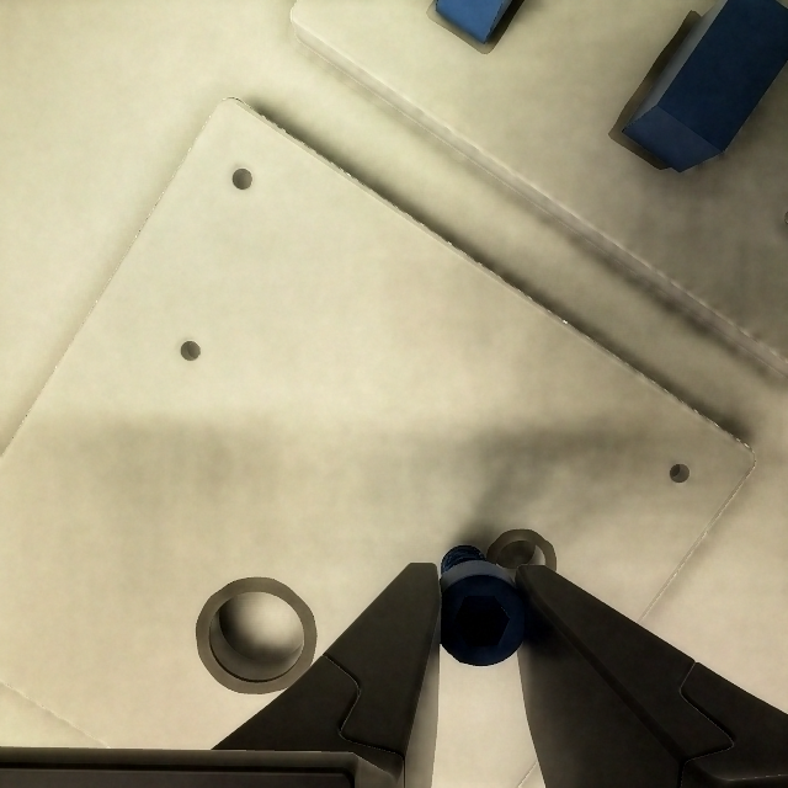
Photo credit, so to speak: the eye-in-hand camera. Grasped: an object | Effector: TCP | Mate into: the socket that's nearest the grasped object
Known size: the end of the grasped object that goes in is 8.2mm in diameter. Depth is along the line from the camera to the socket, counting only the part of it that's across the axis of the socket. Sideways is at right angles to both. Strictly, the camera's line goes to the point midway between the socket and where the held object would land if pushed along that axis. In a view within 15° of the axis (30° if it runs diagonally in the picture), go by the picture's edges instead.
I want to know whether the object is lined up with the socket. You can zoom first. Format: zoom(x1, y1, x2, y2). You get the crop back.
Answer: zoom(320, 440, 580, 700)
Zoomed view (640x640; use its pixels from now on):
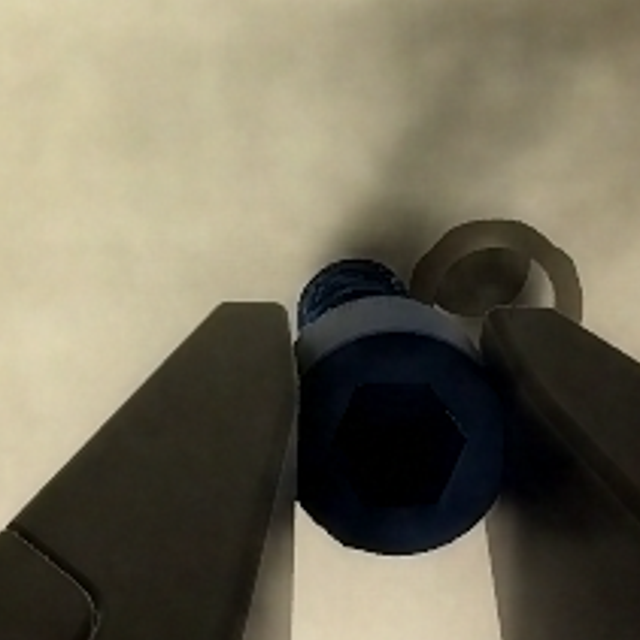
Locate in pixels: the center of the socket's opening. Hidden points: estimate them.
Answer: x=495, y=306
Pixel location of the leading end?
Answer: x=354, y=313
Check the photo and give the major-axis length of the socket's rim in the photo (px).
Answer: 123
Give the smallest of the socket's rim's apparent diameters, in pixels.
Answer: 117
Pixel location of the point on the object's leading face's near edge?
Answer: x=333, y=259
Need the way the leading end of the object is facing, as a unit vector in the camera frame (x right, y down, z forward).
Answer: [0.01, -0.02, 1.00]
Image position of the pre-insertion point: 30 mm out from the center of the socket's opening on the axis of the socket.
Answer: x=588, y=493
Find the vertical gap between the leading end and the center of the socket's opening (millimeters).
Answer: 2.3
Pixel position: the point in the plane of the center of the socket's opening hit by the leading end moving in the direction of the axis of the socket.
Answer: x=351, y=302
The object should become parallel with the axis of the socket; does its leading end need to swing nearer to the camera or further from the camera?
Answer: Nearer
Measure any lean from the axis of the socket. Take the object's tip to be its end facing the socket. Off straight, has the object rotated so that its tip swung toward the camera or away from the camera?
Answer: Away from the camera
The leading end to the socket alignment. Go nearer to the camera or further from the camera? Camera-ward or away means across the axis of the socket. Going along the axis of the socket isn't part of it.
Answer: Further
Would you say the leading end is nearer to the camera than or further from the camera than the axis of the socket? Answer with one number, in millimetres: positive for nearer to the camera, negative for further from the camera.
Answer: +4.0
